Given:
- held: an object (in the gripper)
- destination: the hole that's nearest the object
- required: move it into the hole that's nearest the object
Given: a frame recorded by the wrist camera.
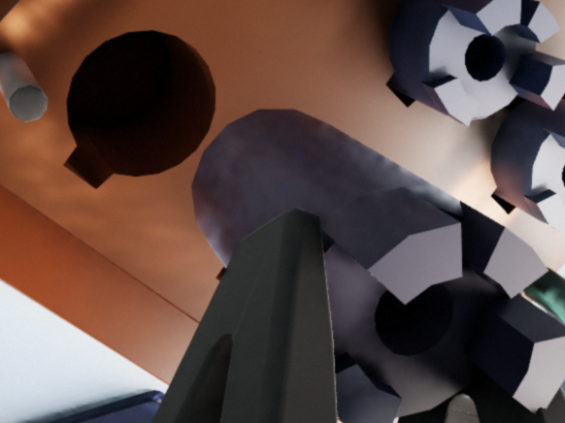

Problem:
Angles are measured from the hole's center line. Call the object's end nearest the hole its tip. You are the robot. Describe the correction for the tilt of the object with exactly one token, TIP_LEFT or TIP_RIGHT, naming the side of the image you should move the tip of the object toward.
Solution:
TIP_LEFT
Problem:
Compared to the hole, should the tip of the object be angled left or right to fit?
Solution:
Left.
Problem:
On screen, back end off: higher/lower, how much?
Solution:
Higher, 4°
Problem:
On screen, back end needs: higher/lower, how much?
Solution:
Lower, 4°
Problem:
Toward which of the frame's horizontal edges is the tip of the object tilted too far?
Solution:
Toward the bottom edge
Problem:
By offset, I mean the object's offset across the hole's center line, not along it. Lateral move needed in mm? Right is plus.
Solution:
-13.1 mm
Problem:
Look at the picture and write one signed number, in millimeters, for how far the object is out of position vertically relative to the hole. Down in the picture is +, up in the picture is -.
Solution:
+4.1 mm
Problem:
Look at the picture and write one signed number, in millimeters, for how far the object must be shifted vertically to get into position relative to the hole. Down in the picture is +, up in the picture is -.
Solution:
-4.1 mm
